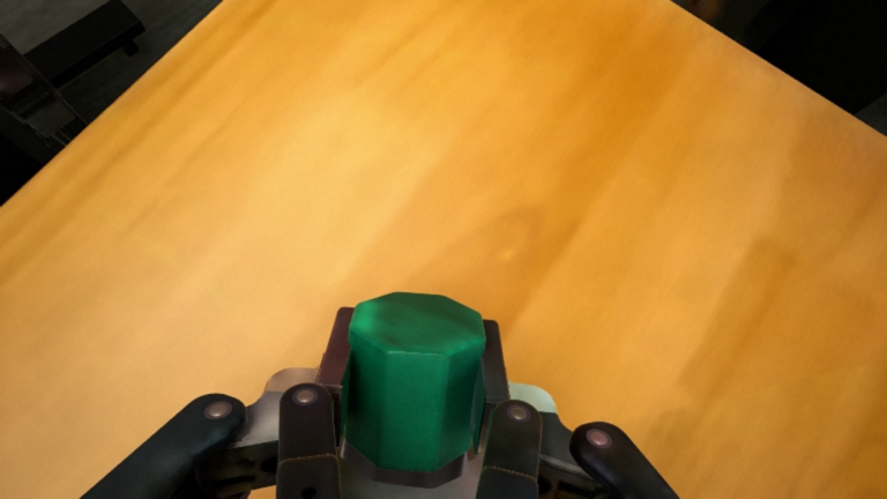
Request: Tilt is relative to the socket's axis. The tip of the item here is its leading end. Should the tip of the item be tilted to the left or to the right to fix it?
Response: The tip should be tilted to the left.
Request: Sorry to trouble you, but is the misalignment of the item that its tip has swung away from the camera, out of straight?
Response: Yes
